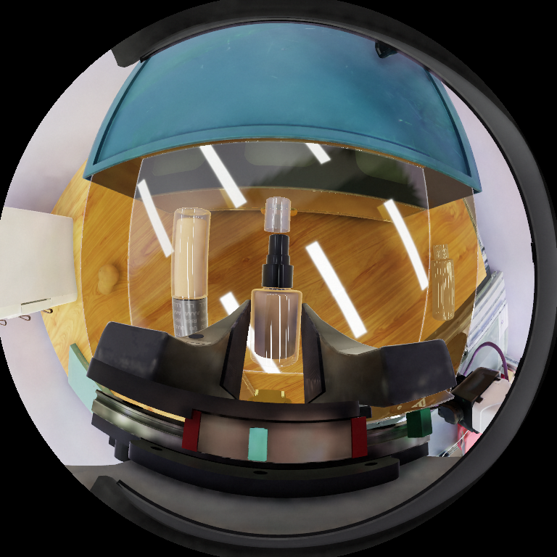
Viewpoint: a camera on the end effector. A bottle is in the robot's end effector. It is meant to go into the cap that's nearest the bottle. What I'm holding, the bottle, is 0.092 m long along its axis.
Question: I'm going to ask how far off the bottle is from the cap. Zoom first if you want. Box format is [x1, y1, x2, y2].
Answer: [220, 190, 330, 300]
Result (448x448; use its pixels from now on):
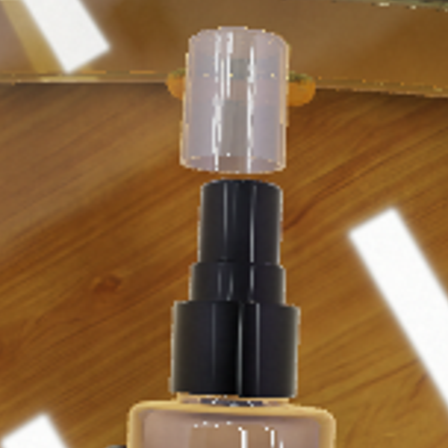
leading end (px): (241, 186)
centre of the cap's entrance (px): (232, 164)
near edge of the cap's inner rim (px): (232, 156)
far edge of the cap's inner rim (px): (232, 172)
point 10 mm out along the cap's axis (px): (230, 218)
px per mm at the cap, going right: 5.4
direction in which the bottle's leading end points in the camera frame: [0.04, -1.00, 0.00]
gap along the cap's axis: 4.4 mm
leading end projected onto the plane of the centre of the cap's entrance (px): (242, 163)
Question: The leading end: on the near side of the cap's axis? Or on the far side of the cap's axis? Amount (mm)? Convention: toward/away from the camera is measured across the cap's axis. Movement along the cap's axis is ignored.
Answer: Can't tell exactly from this view: somewhere between 11.0 mm to the near side and 4.0 mm to the far side. A closer look or another angle would help.
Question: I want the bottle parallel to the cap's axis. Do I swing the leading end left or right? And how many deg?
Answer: 0 degrees
